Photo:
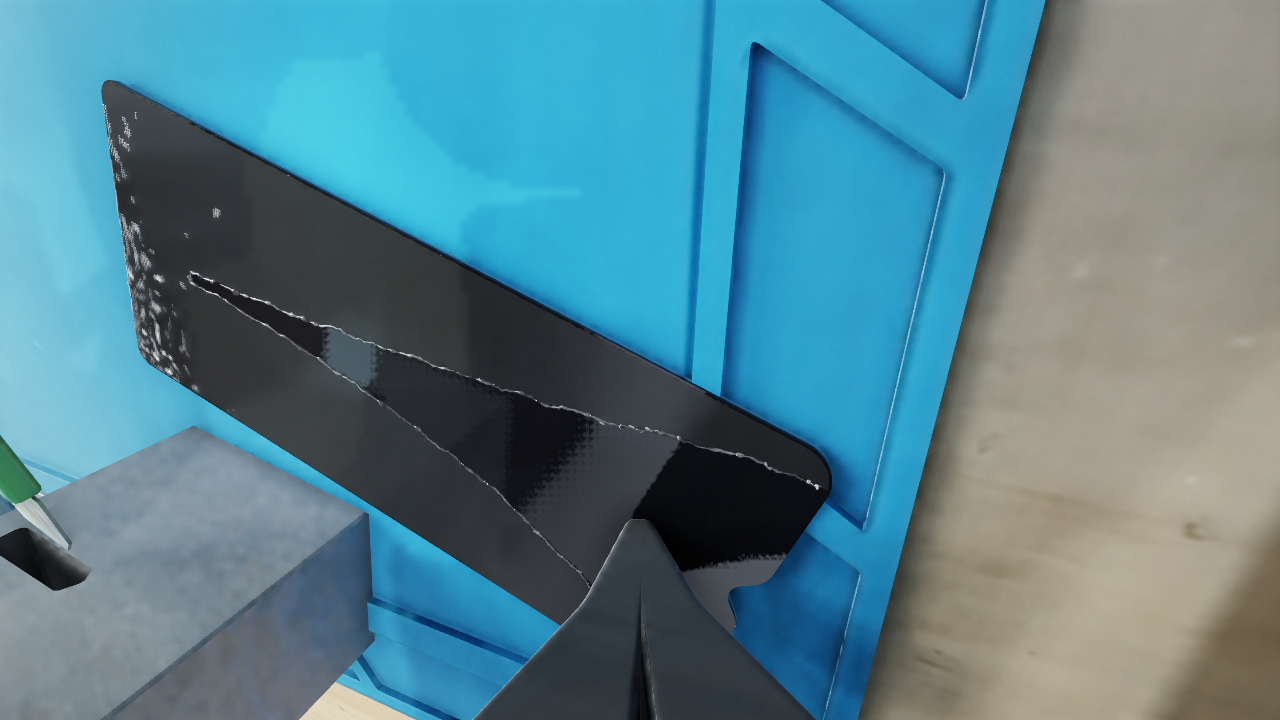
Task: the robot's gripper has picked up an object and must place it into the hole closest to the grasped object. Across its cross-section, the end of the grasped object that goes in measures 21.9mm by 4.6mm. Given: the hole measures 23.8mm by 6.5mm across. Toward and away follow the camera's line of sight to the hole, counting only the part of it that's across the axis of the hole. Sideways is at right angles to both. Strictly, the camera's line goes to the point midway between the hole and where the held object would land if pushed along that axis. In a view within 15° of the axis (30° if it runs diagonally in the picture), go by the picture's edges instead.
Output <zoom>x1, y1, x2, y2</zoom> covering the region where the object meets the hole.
<zoom>0, 420, 190, 610</zoom>
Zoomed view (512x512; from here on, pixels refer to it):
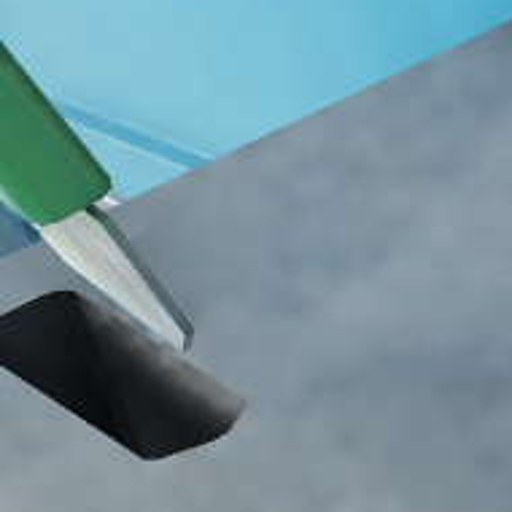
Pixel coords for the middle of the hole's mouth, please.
(110, 373)
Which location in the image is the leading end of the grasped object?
(137, 314)
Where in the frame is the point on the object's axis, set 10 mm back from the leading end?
(69, 230)
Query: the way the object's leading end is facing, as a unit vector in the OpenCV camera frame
[-0.11, 0.79, 0.60]
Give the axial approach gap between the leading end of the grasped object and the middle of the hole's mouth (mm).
4
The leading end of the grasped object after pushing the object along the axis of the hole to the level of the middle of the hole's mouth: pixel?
(153, 352)
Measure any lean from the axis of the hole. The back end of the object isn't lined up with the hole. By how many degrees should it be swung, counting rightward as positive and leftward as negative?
+9.1°
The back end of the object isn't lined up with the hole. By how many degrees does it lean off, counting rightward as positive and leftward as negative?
-9.1°
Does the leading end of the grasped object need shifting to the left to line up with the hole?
yes
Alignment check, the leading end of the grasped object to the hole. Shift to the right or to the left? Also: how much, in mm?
3 mm left
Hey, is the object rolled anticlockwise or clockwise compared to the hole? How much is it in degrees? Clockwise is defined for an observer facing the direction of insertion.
2.9° clockwise
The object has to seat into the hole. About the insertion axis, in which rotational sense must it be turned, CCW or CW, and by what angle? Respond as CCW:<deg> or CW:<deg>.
CCW:2.9
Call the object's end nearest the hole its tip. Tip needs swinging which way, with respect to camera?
Toward the camera.
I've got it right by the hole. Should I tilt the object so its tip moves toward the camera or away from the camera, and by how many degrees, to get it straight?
Tip toward the camera, 2.4°
